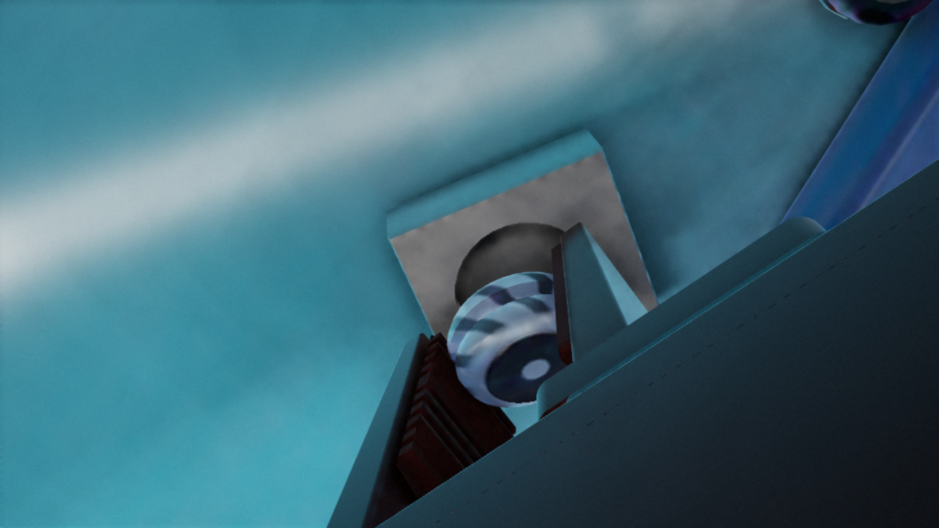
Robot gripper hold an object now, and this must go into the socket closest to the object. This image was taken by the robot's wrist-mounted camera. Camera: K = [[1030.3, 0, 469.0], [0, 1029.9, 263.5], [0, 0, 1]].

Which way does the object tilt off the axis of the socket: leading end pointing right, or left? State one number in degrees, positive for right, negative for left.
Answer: -4
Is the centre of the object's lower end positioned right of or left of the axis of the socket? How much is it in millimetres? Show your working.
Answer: Leading end at [511, 313], socket at [525, 289]
Gap along the axis ≈ 8.4 mm
Pushed straight in, it lands at [504, 292]
Its miss has a component of 21.1 px left
Scale that way ≈ 6.09 px/mm
Offset = 21.1 / 6.09 = 3.5 mm
=> Left, 3.5 mm
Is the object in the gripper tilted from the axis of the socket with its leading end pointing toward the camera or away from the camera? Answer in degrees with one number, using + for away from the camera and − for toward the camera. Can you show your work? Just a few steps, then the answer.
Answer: Leading end at [511, 313]
10 mm back along its center line: [531, 360]
If it were straight, that would be at [519, 340]
The difference has a component of 24.8 px away from the camera
At about 5.99 px/mm, that's 24.8 / 5.99 = 4.1 mm
Its rear end leans asin(4.1 / 10) = 24° that way, so its leading end points toward the camera
=> -24
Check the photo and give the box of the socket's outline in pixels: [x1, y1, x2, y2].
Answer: [455, 222, 595, 353]
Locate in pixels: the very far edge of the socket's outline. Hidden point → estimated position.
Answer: [545, 349]
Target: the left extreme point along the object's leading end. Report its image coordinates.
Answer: [452, 337]
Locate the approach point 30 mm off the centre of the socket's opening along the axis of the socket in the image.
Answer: [556, 373]
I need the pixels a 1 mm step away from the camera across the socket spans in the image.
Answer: 5.6
